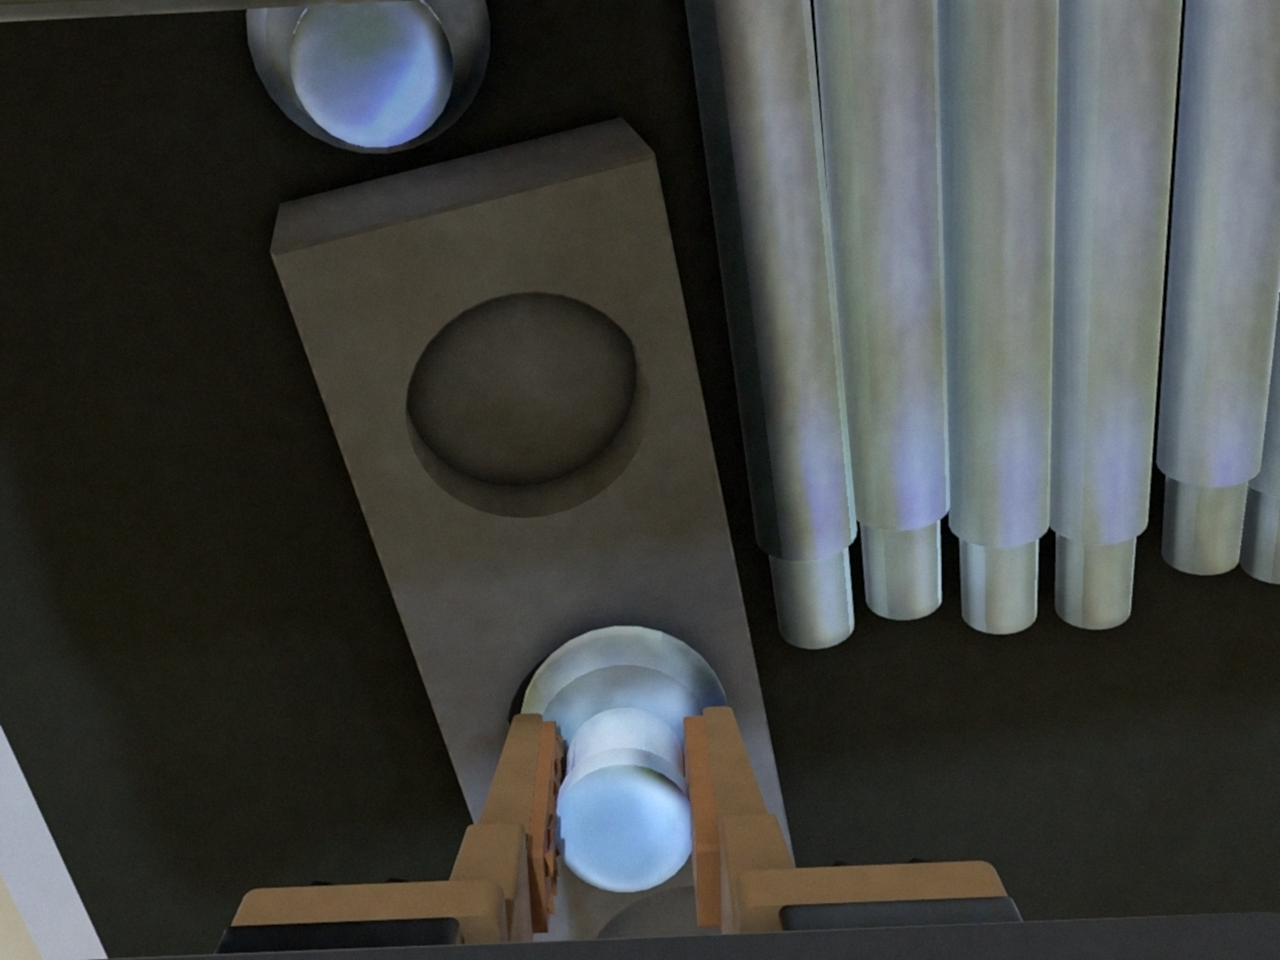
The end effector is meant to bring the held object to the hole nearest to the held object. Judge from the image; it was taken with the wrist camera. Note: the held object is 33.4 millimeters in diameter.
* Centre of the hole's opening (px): (614, 719)
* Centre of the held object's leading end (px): (625, 723)
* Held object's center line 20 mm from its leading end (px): (625, 783)
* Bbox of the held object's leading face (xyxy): [521, 626, 729, 817]
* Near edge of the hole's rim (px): (588, 633)
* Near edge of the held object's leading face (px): (601, 628)
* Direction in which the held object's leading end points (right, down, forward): [-0.01, -0.25, 0.97]
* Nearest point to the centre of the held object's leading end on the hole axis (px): (622, 748)
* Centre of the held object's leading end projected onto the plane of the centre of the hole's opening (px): (616, 695)
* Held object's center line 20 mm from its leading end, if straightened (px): (649, 806)
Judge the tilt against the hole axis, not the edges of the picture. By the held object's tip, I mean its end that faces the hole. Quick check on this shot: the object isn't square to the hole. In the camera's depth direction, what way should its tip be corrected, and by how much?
Toward the camera, 14.4°
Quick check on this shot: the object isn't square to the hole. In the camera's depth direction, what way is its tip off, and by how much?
Away from the camera, 14.4°
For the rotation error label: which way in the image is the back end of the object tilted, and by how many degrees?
Left, 7.3°
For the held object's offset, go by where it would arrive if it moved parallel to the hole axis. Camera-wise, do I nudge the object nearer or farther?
farther
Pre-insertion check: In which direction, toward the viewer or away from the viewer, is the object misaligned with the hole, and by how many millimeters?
Toward the viewer, 4.6 mm
